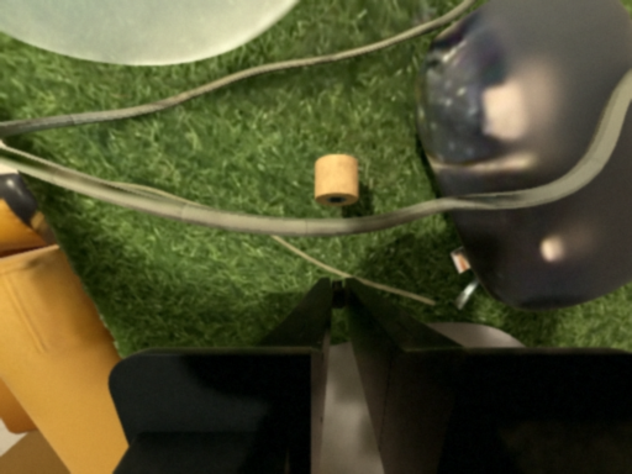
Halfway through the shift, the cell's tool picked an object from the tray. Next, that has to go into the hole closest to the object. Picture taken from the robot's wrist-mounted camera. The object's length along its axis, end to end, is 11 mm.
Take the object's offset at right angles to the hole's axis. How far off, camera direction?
4.2 mm too far from the camera.
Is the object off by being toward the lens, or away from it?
Away from the lens, 4.2 mm.
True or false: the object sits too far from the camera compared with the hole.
True
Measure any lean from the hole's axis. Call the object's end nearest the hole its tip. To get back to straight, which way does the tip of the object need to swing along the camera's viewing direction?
Away from the camera
